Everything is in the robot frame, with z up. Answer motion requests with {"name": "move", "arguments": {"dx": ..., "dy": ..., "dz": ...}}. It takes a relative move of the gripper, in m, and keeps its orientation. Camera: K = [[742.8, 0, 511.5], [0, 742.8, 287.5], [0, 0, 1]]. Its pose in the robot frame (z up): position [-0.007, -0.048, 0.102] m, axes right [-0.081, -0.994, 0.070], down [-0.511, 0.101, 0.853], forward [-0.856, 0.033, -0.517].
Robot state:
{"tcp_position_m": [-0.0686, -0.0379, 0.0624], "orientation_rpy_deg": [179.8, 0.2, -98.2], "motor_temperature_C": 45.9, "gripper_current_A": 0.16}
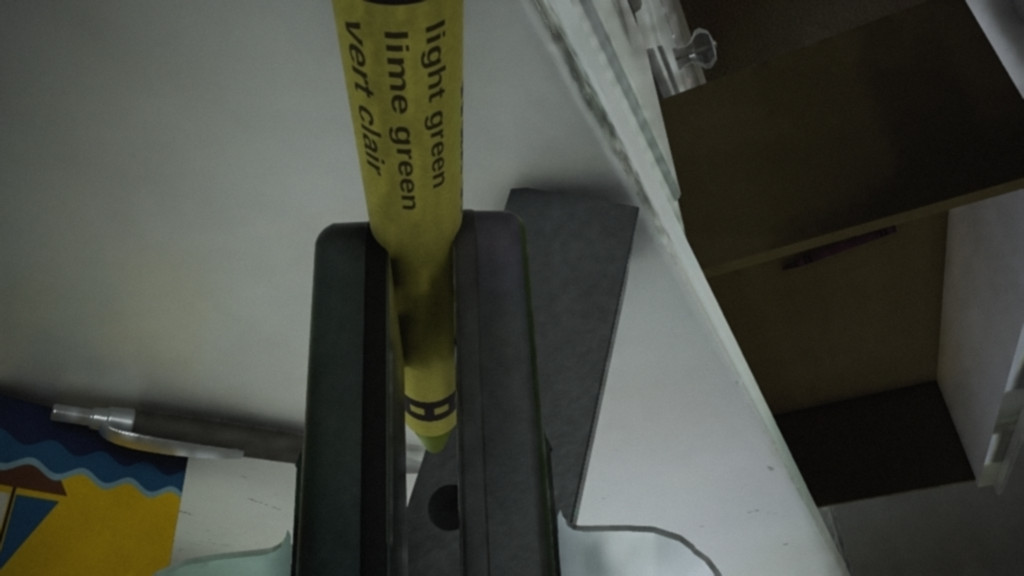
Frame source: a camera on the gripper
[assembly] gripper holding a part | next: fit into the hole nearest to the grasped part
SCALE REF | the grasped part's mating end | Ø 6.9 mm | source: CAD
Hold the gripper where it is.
{"name": "move", "arguments": {"dx": 0.0000, "dy": 0.0000, "dz": 0.0000}}

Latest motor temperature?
45.9 C
